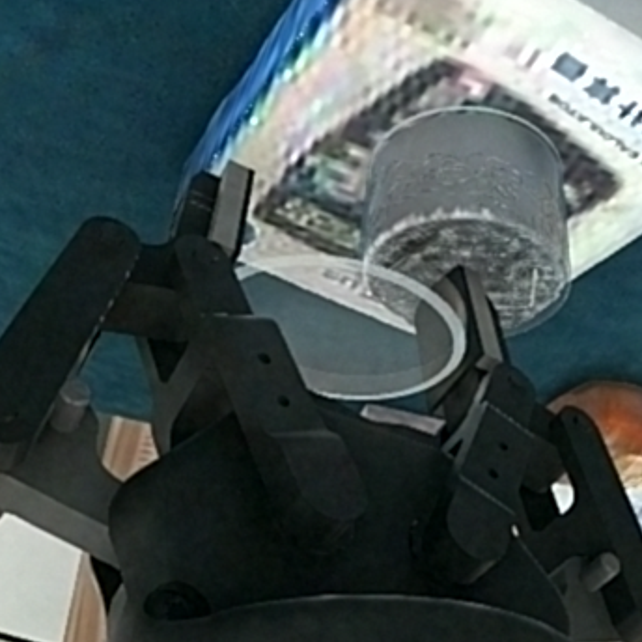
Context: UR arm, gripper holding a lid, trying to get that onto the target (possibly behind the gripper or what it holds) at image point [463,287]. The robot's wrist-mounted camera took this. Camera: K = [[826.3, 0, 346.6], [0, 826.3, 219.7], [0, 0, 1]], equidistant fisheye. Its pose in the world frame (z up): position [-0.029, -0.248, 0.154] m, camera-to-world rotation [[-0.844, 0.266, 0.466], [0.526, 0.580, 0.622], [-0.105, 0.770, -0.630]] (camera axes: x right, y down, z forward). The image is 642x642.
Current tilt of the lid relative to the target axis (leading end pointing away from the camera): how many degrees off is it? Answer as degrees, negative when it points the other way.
1
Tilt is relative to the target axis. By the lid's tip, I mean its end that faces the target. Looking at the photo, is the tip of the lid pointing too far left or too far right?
It's pointing too far right.
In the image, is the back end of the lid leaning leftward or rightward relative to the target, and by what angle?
Leftward, 2°
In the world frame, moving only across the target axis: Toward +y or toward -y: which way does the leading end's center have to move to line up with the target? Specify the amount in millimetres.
32.3 mm +y
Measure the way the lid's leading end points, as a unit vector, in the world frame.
[-0.02, 0.02, -1.00]
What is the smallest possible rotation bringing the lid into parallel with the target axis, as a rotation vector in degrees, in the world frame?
[-1, -1, 0]
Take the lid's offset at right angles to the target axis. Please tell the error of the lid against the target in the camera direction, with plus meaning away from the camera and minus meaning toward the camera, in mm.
-19.4 mm
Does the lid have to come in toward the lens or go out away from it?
out
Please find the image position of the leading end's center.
[337, 312]
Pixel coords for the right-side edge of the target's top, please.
[570, 294]
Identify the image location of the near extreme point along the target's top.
[474, 217]
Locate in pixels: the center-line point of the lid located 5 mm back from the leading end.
[334, 330]
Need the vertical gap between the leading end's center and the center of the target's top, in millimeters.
23.5
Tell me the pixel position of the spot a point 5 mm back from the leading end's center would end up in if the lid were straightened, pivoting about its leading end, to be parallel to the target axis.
[335, 330]
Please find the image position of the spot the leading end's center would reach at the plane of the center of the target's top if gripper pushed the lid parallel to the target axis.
[348, 233]
